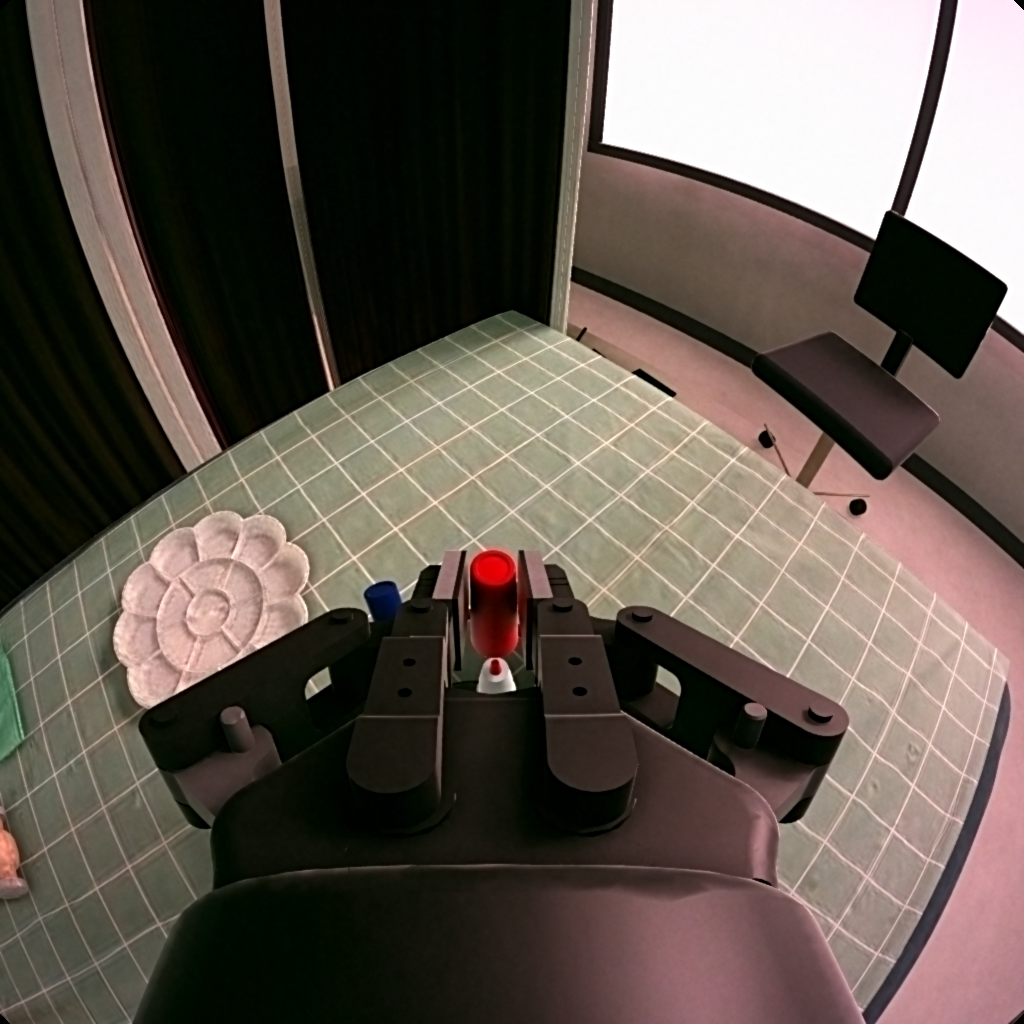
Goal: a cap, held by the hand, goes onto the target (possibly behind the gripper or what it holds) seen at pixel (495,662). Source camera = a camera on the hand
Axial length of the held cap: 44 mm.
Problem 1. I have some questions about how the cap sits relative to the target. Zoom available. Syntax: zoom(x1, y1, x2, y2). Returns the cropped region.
zoom(450, 590, 550, 690)
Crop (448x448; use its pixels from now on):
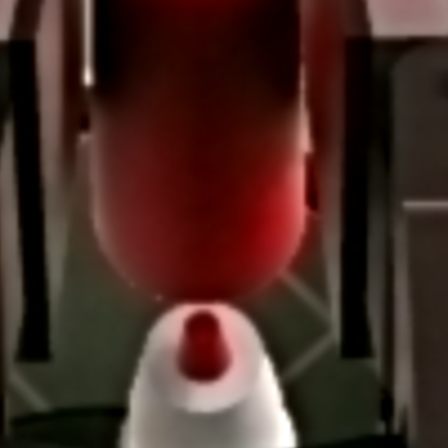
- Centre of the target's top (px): (202, 326)
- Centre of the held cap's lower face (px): (199, 210)
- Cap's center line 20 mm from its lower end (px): (196, 87)
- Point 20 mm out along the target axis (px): (198, 228)
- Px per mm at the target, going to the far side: 11.3
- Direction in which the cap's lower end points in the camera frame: [-0.02, 0.66, 0.75]
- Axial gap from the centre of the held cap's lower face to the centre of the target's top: 5 mm
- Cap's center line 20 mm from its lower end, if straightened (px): (195, 99)
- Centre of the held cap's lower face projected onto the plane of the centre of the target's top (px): (200, 235)
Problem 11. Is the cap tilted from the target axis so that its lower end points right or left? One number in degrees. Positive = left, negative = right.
0.4
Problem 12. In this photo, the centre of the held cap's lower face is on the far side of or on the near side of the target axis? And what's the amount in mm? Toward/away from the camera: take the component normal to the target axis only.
8 mm to the far side
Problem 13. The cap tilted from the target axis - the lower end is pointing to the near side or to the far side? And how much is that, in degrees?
2.8 degrees to the near side
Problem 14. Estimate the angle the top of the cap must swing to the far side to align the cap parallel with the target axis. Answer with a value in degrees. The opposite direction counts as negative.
-2.8
